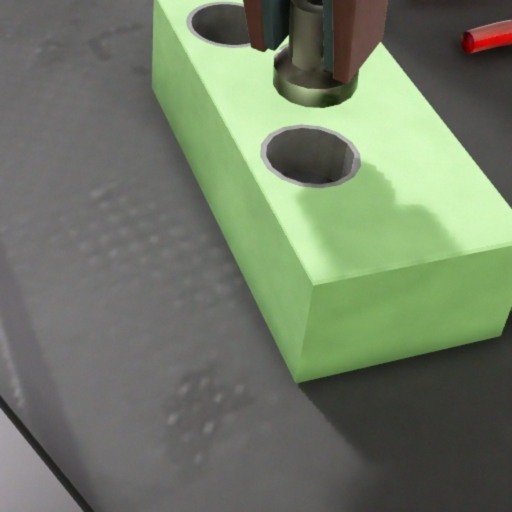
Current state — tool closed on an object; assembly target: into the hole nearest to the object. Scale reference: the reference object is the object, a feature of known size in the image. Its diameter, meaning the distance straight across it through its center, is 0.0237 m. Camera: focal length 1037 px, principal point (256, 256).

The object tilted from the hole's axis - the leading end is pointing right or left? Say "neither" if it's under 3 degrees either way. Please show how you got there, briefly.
Leading end at (315, 81)
20 mm back along its center line: (319, 20)
If it were straight, that would be at (324, 18)
The difference has a component of 4.8 px left
At about 3.73 px/mm, that's 4.8 / 3.73 = 1.3 mm
Its back end leans asin(1.3 / 20) = 4° that way, so its leading end points right
Final answer: Right
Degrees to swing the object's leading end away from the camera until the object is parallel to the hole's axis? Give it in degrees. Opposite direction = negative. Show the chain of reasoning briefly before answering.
If it were straight, the object would be seen about 56° from end-on
It's seen about 53° from end-on
Its back end leans 56 - 53 = 3° closer to the camera, so its leading end points farther from the camera
Final answer: -3
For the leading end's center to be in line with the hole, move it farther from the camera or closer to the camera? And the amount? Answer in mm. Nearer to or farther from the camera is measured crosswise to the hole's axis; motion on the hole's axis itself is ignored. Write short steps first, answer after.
Leading end at (315, 81), hole at (310, 155)
Gap along the axis ≈ 22.9 mm
Pushed straight in, it lands at (305, 145)
Its miss has a component of 8.6 px farther from the camera
Scale that way ≈ 2.07 px/mm
Offset = 8.6 / 2.07 = 4.2 mm
Final answer: Closer, 4.2 mm
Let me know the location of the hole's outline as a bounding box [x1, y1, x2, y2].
[266, 128, 354, 183]
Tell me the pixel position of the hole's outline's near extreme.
(306, 183)
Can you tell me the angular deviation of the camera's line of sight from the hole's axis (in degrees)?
52 degrees
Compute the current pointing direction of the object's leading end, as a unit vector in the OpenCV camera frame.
[-0.02, 0.68, 0.73]
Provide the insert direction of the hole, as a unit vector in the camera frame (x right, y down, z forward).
[-0.09, 0.72, 0.69]
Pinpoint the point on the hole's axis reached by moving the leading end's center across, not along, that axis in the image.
(320, 90)
